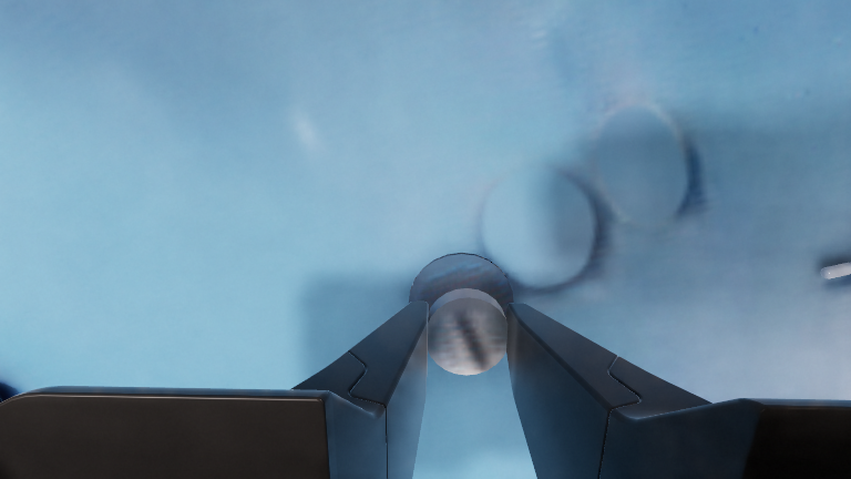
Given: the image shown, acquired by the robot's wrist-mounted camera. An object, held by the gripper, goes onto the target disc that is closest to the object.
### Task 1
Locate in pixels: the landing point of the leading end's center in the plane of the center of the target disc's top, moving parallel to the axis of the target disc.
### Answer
(461,298)
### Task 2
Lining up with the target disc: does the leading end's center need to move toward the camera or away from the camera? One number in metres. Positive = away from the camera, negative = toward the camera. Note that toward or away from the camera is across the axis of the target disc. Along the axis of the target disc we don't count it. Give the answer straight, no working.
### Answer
+0.0018
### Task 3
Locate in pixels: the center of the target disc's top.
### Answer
(461,304)
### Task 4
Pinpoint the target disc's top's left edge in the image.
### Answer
(409,311)
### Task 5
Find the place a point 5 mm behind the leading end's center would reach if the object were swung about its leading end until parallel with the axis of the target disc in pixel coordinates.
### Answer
(467,335)
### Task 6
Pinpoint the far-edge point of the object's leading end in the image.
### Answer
(470,362)
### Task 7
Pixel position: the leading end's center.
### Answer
(465,326)
